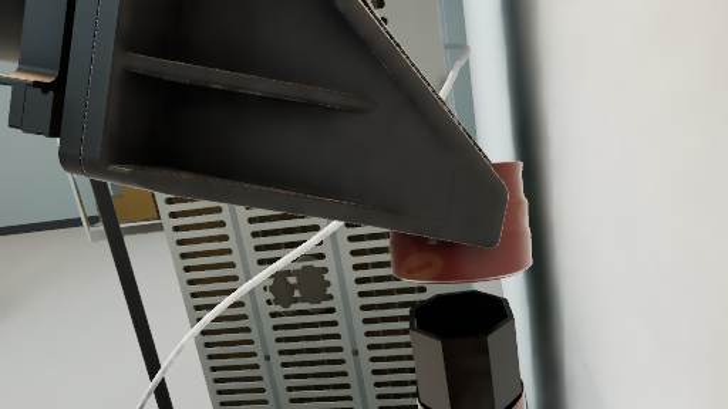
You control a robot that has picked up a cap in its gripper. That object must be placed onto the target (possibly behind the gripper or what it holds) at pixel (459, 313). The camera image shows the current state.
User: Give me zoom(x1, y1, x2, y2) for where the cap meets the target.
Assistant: zoom(340, 179, 570, 409)
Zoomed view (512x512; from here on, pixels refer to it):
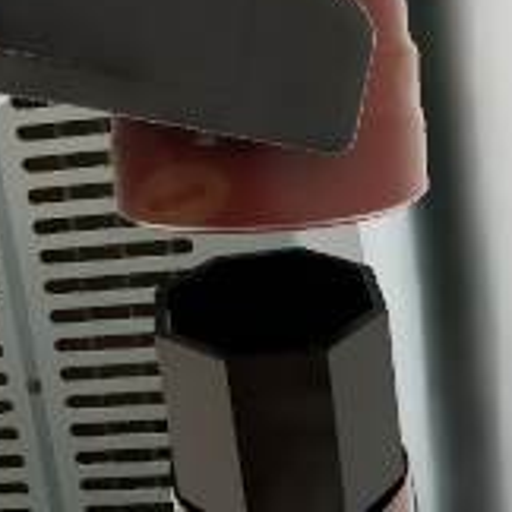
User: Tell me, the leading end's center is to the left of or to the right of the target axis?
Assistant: Right
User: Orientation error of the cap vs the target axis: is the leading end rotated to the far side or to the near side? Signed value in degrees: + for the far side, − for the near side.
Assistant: -16
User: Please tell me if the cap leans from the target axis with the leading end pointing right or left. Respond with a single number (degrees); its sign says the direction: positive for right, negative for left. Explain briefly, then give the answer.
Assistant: Leading end at (270, 211)
10 mm back along its center line: (261, 116)
If it were straight, that would be at (258, 121)
The difference has a component of 4.0 px right
At about 9.82 px/mm, that's 4.0 / 9.82 = 0.4 mm
Its back end leans asin(0.4 / 10) = 2° that way, so its leading end points left
Answer: -2
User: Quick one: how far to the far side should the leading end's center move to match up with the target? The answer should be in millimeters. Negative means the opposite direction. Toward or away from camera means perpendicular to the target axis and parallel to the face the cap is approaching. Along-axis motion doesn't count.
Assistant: 5.8
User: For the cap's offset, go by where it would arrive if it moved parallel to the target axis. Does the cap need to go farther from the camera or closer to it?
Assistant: Farther from the camera, by 5.8 mm.
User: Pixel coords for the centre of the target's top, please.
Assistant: (265, 299)
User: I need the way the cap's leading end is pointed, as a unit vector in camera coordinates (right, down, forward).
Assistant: [0.09, 1.00, 0.00]
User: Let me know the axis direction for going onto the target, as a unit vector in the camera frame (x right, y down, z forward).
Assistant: [0.16, 0.95, 0.26]
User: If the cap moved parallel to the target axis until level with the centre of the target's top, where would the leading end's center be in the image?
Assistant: (284, 323)
